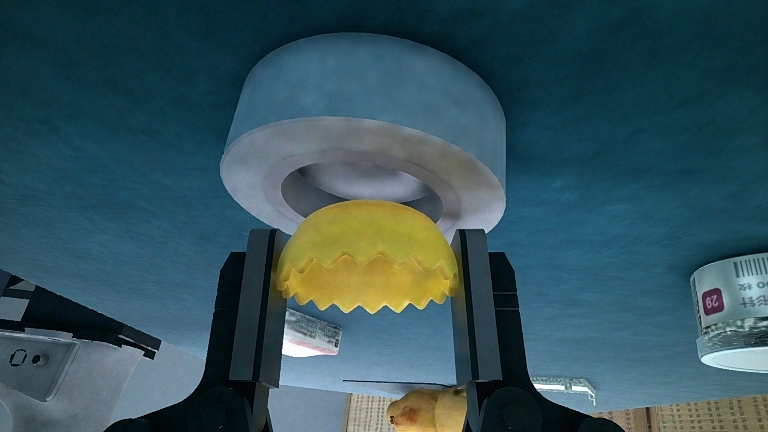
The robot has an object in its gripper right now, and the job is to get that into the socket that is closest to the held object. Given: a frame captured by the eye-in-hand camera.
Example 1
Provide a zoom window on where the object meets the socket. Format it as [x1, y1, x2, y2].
[190, 50, 570, 430]
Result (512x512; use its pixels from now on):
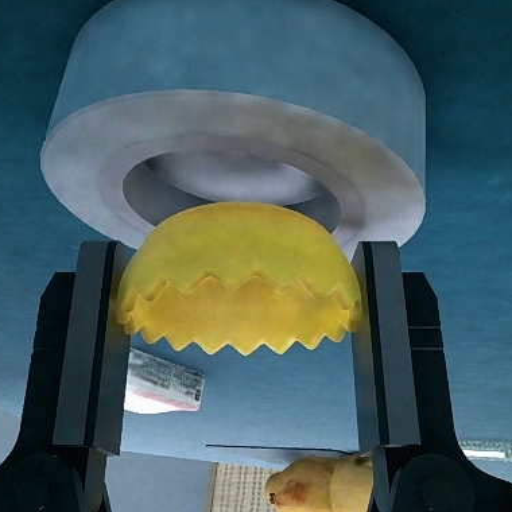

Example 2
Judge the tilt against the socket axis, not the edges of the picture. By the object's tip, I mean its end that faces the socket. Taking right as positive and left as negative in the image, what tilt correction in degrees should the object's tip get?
7°

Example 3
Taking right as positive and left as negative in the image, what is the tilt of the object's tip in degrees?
-7°

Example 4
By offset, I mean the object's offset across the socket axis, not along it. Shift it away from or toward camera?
Away

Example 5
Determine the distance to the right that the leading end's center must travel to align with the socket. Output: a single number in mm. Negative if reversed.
-2.5

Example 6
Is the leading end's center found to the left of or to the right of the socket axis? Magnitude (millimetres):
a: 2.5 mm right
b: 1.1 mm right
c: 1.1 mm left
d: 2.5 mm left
a
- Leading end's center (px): (241, 229)
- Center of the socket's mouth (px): (231, 208)
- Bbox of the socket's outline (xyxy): [122, 149, 341, 252]
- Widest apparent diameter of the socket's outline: 221 px
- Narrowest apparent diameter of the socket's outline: 98 px
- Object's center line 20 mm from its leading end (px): (240, 324)
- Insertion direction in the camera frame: [0.11, -0.90, 0.42]
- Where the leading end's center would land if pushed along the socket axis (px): (244, 204)
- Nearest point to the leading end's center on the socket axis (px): (228, 233)
